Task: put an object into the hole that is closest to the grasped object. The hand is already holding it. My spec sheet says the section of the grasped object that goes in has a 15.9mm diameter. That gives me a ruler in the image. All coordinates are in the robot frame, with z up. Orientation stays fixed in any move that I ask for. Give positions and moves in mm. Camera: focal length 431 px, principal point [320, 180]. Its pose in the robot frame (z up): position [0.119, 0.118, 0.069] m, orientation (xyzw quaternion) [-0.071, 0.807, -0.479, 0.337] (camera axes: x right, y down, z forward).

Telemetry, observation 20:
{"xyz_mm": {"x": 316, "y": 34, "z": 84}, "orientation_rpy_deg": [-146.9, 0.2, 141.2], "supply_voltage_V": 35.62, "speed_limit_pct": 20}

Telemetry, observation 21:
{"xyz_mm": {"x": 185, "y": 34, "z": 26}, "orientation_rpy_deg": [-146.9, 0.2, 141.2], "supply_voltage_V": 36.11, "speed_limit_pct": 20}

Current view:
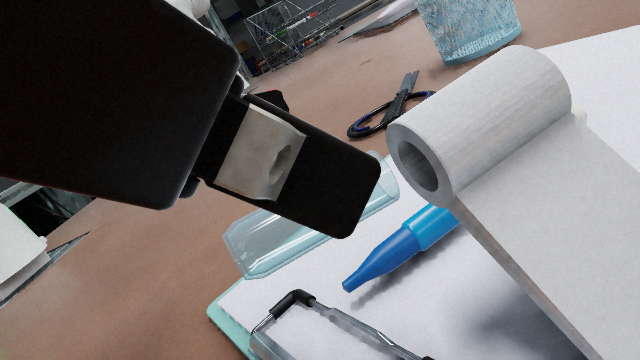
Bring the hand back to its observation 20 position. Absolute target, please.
{"x": 316, "y": 34, "z": 84}
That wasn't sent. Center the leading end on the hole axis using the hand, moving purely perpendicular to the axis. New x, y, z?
{"x": 185, "y": 34, "z": 23}
